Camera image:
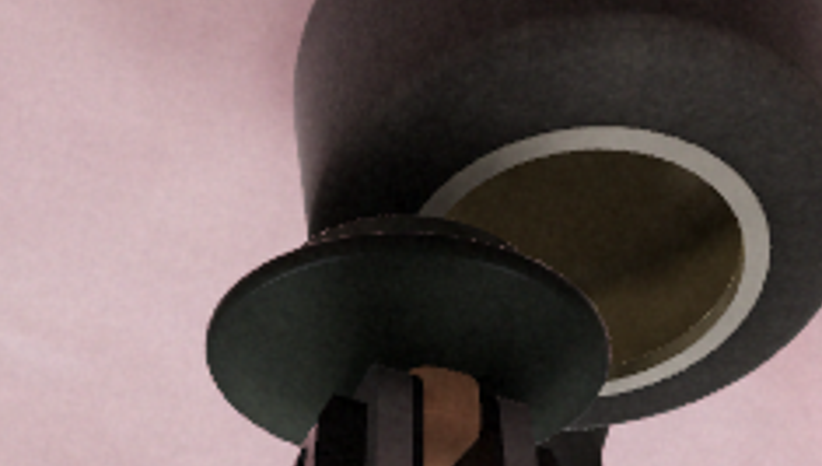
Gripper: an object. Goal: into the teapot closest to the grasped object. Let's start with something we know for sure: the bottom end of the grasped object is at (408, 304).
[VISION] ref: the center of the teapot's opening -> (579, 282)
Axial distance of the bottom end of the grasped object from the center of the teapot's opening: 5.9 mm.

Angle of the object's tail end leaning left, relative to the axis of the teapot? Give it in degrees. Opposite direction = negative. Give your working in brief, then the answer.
Leading end at (408, 304)
10 mm back along its center line: (406, 358)
If it were straight, that would be at (407, 351)
The difference has a component of 1.2 px left
At about 6.62 px/mm, that's 1.2 / 6.62 = 0.2 mm
Its tail end leans asin(0.2 / 10) = 1° that way, so its leading end points right
Final answer: 1

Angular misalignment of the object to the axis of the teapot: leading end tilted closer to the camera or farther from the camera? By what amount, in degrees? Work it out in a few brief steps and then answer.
If it were straight, the object would be seen about 45° from end-on
It's seen about 54° from end-on
Its tail end leans 54 - 45 = 9° farther from the camera, so its leading end points closer to the camera
Final answer: closer, 9°

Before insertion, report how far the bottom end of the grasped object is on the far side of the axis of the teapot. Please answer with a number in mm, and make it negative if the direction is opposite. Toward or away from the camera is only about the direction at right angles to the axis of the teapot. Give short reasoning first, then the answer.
Leading end at (408, 304), teapot at (579, 282)
Gap along the axis ≈ 5.9 mm
Pushed straight in, it lands at (409, 277)
Its miss has a component of 14.3 px closer to the camera
Scale that way ≈ 4.6 px/mm
Offset = 14.3 / 4.6 = 3.1 mm
Final answer: -3.1

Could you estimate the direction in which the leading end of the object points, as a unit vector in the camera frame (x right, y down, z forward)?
[0.04, -0.88, 0.48]

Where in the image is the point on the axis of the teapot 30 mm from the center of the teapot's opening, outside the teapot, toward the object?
(595, 431)

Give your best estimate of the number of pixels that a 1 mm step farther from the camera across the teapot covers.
4.6

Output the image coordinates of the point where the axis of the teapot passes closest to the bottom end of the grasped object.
(582, 309)
